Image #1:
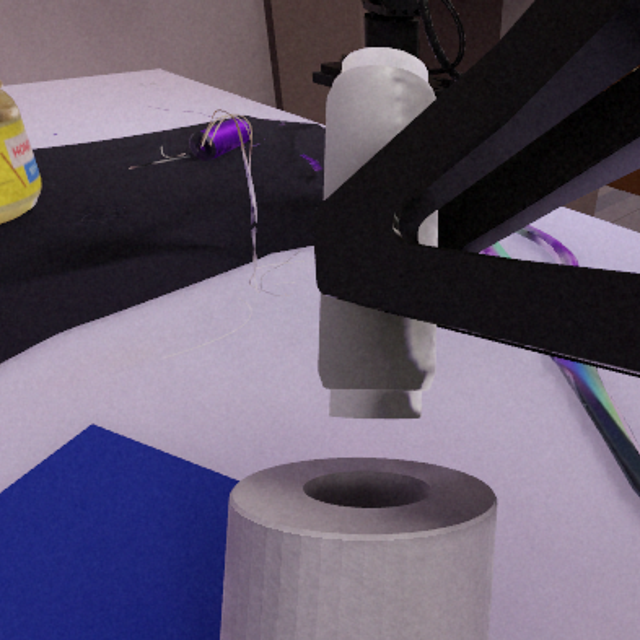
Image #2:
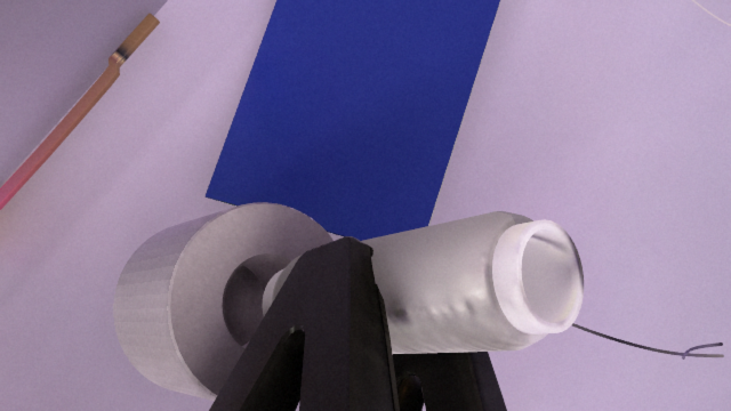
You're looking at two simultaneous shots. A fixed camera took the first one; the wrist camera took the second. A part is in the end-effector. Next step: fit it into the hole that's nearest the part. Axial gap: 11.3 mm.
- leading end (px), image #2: (294, 305)
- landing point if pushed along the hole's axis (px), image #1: (371, 488)
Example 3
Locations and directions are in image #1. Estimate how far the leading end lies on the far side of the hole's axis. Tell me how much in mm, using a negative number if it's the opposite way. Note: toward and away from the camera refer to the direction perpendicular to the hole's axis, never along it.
-0.4
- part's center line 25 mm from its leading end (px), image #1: (379, 261)
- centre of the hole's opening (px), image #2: (269, 304)
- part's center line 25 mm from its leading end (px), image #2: (381, 295)
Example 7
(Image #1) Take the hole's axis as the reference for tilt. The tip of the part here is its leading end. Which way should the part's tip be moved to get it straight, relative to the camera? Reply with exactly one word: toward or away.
away
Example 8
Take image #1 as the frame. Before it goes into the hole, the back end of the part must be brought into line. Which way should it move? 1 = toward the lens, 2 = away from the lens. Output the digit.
1
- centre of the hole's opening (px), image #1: (368, 487)
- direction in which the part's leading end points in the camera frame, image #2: [-0.63, 0.17, 0.75]
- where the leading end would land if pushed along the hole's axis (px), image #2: (267, 306)
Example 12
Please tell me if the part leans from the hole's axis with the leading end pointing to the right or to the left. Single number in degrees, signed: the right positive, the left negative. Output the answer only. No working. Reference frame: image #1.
2.2
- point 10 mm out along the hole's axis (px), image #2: (292, 303)
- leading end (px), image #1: (375, 417)
